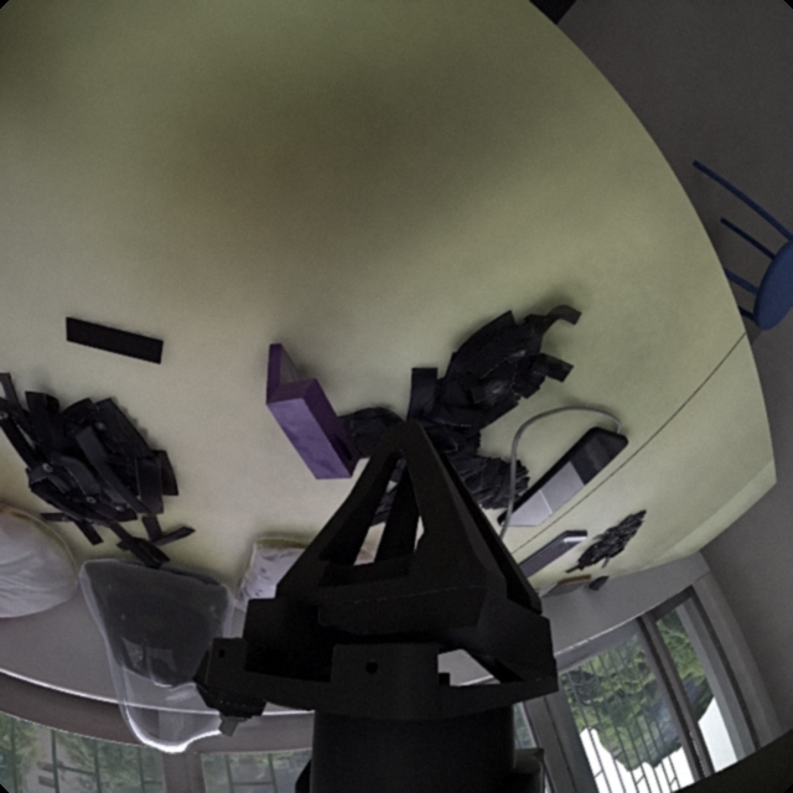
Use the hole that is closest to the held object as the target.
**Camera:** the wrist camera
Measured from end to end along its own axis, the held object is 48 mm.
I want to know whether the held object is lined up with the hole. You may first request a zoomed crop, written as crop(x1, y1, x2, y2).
crop(270, 320, 500, 550)
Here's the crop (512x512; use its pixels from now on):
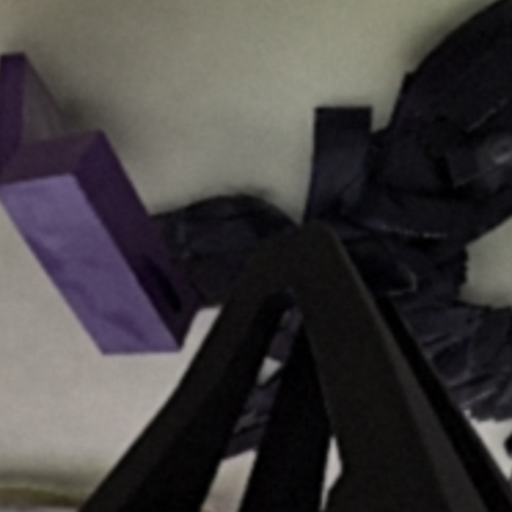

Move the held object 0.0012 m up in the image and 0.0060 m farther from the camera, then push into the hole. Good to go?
Not yet. That move goes the wrong way. Tilt the held object's back end 10° farther from the camera, pivoting on its leading end. Move the held object 0.0012 m up in the image and 0.0060 m closer to the camera. Then guide it straight in.
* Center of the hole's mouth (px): x=161, y=280
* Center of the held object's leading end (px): x=189, y=283
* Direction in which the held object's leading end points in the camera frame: [-0.83, 0.14, 0.55]
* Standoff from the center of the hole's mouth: 0.0030 m
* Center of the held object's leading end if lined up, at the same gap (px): x=174, y=279
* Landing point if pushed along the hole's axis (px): x=177, y=284
